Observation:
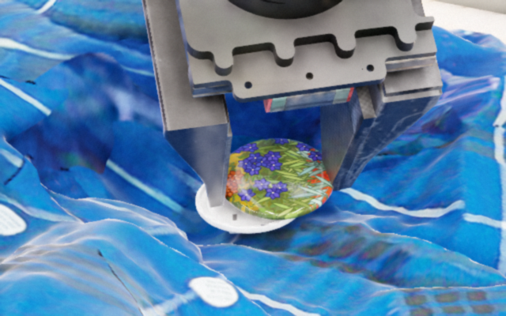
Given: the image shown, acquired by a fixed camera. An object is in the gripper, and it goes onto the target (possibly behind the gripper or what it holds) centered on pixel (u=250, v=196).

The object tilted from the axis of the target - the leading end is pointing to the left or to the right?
left
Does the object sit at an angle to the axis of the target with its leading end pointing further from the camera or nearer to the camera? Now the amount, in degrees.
10° further
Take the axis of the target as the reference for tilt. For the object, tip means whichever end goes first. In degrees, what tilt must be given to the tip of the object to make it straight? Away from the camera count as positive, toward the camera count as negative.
-10°
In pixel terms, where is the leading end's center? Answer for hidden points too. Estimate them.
(276, 180)
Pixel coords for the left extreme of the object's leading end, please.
(219, 182)
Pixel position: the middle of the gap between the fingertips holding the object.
(272, 163)
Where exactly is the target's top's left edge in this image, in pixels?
(194, 199)
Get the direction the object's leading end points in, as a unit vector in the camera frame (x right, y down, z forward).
[0.00, 0.74, 0.67]
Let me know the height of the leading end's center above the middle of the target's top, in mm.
5.1
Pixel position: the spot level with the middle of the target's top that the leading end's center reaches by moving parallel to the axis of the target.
(277, 192)
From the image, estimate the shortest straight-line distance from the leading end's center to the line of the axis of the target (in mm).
10.5
